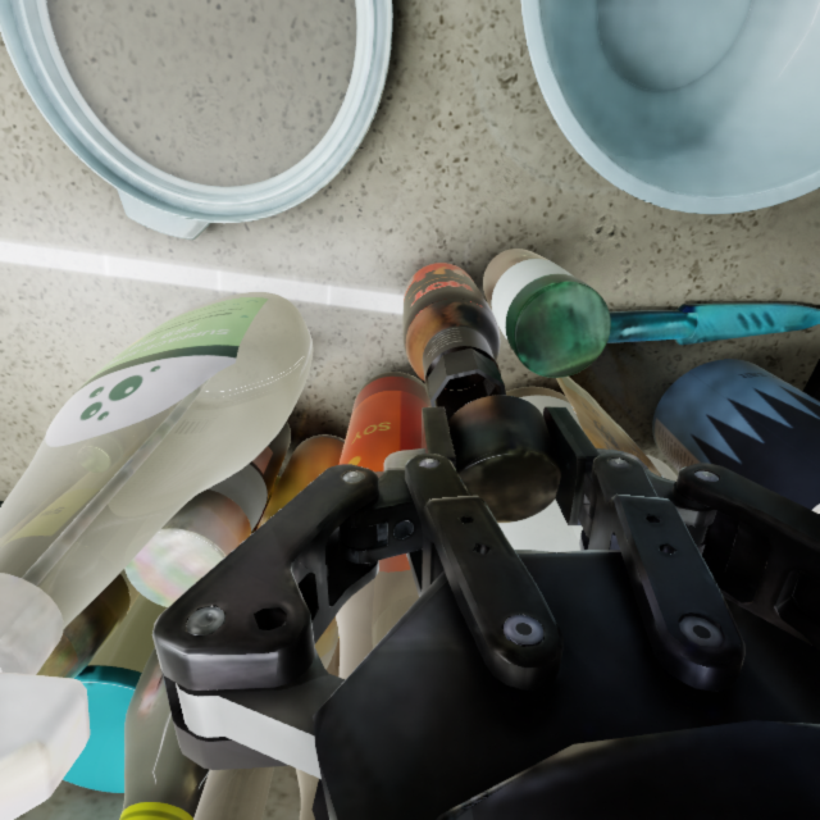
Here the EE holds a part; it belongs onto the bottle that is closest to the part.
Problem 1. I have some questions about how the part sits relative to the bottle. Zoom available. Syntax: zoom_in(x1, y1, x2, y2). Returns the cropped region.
zoom_in(390, 310, 620, 540)
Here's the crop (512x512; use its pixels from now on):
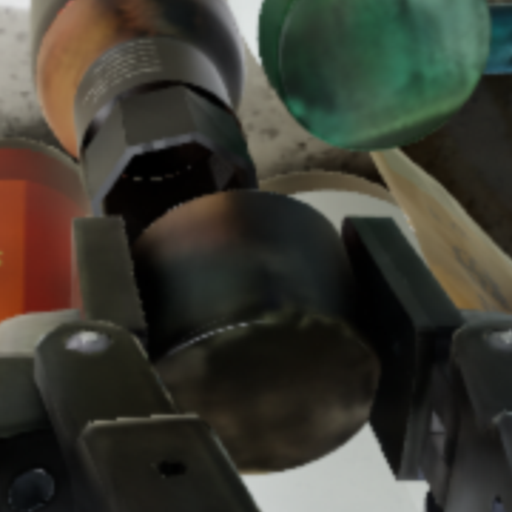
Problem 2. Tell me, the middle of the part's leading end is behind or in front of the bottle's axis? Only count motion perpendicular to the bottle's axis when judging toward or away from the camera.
Behind
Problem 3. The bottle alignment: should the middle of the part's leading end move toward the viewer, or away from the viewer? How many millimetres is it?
Toward, 5.8 mm
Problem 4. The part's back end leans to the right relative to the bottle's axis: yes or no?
No
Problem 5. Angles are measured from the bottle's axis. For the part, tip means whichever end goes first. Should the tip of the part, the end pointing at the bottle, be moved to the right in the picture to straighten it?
No
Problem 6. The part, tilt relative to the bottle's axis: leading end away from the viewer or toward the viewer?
Toward
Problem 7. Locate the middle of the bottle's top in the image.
(178, 213)
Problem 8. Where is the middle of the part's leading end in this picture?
(232, 275)
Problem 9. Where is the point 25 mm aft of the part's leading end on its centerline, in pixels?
(258, 405)
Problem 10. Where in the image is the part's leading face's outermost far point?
(255, 348)
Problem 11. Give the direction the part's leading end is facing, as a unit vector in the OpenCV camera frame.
[-0.01, -0.66, 0.75]
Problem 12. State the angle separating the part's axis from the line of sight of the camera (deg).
44.9°
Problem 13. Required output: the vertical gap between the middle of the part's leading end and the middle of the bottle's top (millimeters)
13.5 mm
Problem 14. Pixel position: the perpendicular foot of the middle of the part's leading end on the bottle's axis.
(188, 252)
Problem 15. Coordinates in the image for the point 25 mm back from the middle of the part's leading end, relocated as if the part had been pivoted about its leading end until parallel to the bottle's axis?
(262, 367)
